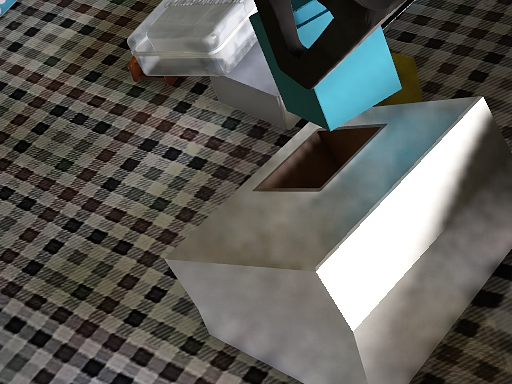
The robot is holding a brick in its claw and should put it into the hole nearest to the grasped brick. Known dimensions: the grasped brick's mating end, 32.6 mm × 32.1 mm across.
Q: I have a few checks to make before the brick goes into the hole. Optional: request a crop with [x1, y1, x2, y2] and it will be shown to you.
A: [210, 0, 500, 290]
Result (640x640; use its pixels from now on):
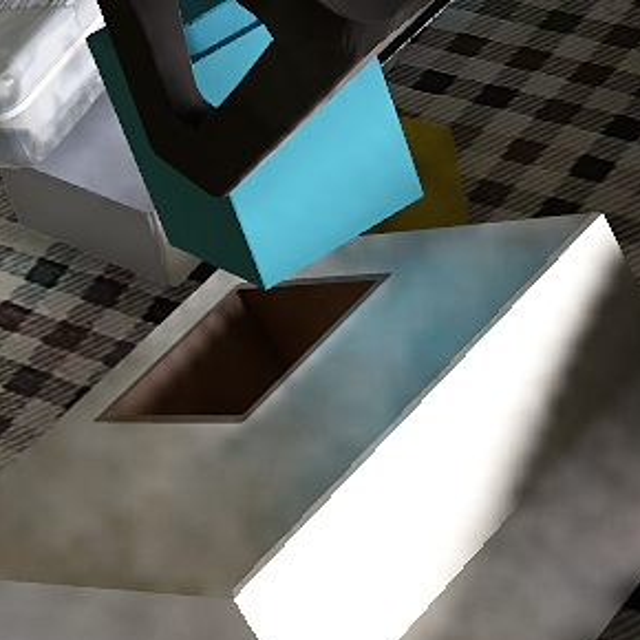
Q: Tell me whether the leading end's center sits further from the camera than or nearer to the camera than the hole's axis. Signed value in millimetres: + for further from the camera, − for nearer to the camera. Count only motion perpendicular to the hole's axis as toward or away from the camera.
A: 11.7
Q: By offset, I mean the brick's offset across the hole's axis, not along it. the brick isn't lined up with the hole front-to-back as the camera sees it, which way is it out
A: back, away from the camera
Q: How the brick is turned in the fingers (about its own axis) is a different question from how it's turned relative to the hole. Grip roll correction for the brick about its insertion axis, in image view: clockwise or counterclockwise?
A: counterclockwise
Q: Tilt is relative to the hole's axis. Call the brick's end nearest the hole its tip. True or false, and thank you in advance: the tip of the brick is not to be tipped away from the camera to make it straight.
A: True
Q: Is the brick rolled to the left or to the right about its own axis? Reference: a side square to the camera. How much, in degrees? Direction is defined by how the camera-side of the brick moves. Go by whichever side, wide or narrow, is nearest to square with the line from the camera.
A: 25° right
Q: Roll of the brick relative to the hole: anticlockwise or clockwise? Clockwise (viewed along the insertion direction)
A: clockwise
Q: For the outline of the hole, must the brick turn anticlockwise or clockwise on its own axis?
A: anticlockwise
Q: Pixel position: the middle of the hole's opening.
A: [240, 348]
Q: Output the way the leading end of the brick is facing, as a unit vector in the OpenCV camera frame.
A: [0.34, 0.82, 0.46]
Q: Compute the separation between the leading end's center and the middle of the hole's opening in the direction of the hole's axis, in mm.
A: 10.1
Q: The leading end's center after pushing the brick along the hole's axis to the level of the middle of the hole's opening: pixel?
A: [323, 271]
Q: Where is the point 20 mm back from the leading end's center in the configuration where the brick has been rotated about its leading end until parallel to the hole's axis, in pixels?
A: [236, 117]
